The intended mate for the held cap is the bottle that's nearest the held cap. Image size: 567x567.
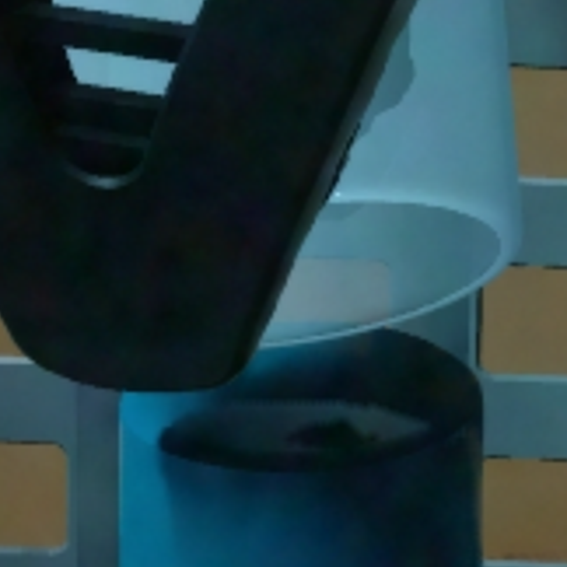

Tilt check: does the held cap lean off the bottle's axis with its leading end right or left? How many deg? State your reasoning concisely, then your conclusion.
Leading end at [290, 266]
10 mm back along its center line: [273, 131]
If it were straight, that would be at [290, 131]
The difference has a component of 16.6 px left
At about 14.77 px/mm, that's 16.6 / 14.77 = 1.1 mm
Its back end leans asin(1.1 / 10) = 6° that way, so its leading end points right
So: 6° right
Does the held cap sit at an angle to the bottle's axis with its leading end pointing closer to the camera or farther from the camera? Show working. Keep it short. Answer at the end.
Leading end at [290, 266]
10 mm back along its center line: [273, 131]
If it were straight, that would be at [290, 131]
The difference has a component of 1.7 px farther from the camera
At about 4.26 px/mm, that's 1.7 / 4.26 = 0.4 mm
Its back end leans asin(0.4 / 10) = 2° that way, so its leading end points closer to the camera
So: closer
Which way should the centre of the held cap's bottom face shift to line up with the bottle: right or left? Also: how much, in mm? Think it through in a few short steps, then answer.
Leading end at [290, 266], bottle at [303, 380]
Gap along the axis ≈ 9.5 mm
Pushed straight on, it lands at [291, 390]
Its miss has a component of 12.6 px left
Scale that way ≈ 14.17 px/mm
Offset = 12.6 / 14.17 = 0.9 mm
So: 0.9 mm right
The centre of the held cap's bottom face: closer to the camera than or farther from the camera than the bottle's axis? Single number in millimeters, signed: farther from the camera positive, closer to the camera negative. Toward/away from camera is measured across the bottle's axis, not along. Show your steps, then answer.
Leading end at [290, 266], bottle at [303, 380]
Gap along the axis ≈ 9.5 mm
Pushed straight on, it lands at [291, 390]
Its miss has a component of 9.6 px closer to the camera
Scale that way ≈ 5.66 px/mm
Offset = 9.6 / 5.66 = 1.7 mm
So: -1.7
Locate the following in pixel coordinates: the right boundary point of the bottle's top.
[482, 374]
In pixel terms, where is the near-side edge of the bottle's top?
[304, 459]
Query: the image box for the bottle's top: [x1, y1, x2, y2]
[118, 314, 481, 459]
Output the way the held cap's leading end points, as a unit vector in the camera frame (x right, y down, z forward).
[0.06, 0.97, 0.25]
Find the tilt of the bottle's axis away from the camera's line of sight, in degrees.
66
